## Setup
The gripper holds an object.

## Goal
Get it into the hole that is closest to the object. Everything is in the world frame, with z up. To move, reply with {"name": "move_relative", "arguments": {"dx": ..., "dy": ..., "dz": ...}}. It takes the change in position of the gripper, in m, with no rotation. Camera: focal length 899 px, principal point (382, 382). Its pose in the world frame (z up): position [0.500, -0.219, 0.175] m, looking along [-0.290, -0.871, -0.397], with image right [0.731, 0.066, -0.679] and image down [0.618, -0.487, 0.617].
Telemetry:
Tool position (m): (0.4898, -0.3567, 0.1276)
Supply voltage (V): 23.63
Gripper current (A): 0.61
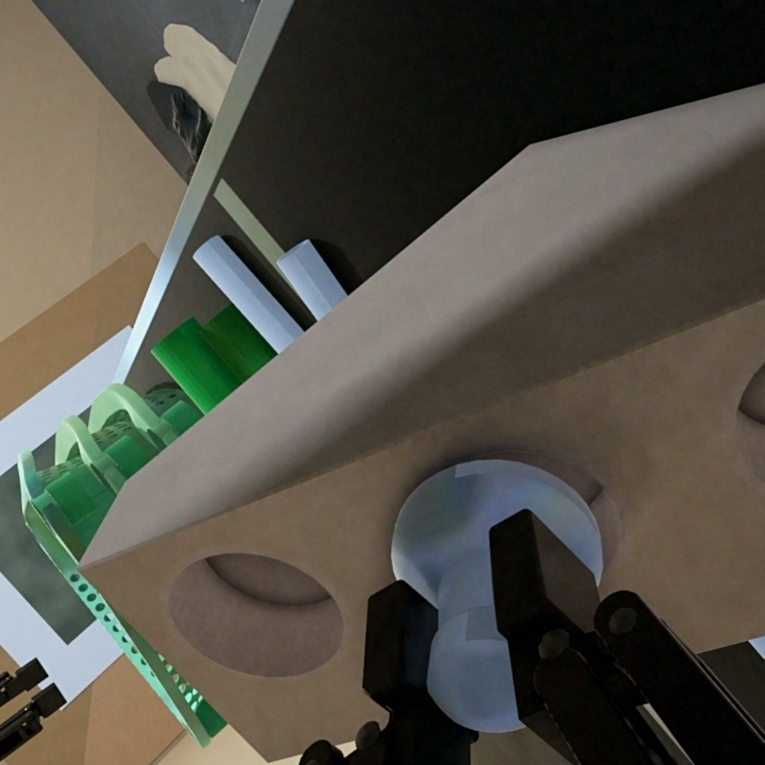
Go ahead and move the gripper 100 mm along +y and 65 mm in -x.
{"name": "move_relative", "arguments": {"dx": -0.0650, "dy": 0.1000, "dz": 0.0000}}
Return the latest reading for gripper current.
0.61 A
